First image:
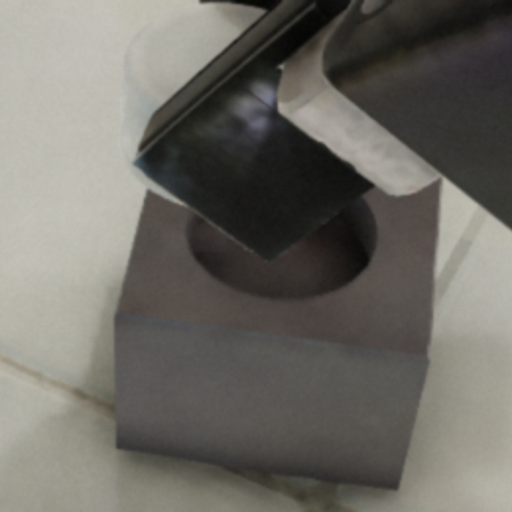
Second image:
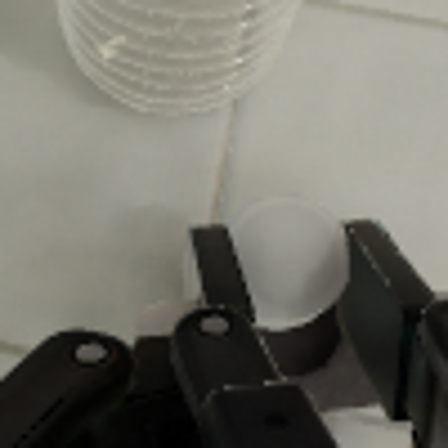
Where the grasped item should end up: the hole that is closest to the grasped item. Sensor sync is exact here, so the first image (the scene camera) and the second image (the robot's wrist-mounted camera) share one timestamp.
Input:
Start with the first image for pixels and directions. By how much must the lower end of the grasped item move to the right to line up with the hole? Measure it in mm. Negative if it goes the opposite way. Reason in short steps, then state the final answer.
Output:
Leading end at x=219, y=141, hole at x=280, y=227
Gap along the axis ≈ 19.9 mm
Pushed straight in, it lands at x=213, y=249
Its miss has a component of 65.6 px to the left
Scale that way ≈ 7.21 px/mm
Offset = 65.6 / 7.21 = 9.1 mm
So: 9.1
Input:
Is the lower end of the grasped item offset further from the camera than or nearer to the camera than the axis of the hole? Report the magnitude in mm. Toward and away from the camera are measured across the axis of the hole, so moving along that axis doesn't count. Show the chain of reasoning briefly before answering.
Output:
The first image: leading end at x=219, y=141, hole at x=280, y=227
The second image: leading end at x=274, y=265, hole at x=291, y=315
Let g be the gap along the axis, d the offset away from the first image's camera, and s the offset to the right in the first image
s ≈ -9.1 mm
In the first image it looks 10.0 mm out along the axis: 0.7 g + 0.71 d + 0.02 s = 10.0
In the second image it looks 2.3 mm out along the axis: 0.22 g + 0.92 d - 0.31 s = 2.3
Solving: g = 20.0 mm, d = -5.3 mm
So: 5.3 mm nearer
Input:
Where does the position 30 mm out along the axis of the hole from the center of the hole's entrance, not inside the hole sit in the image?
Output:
x=299, y=57
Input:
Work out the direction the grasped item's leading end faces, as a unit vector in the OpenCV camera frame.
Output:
[-0.03, 0.65, 0.76]
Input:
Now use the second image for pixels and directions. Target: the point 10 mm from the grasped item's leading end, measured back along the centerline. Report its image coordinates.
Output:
x=284, y=257
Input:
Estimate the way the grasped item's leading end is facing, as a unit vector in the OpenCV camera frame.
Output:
[-0.03, 0.20, 0.98]
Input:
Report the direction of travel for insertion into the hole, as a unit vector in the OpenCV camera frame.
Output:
[-0.01, 0.22, 0.98]
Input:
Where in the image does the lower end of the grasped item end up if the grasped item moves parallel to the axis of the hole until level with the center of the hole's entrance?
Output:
x=258, y=281
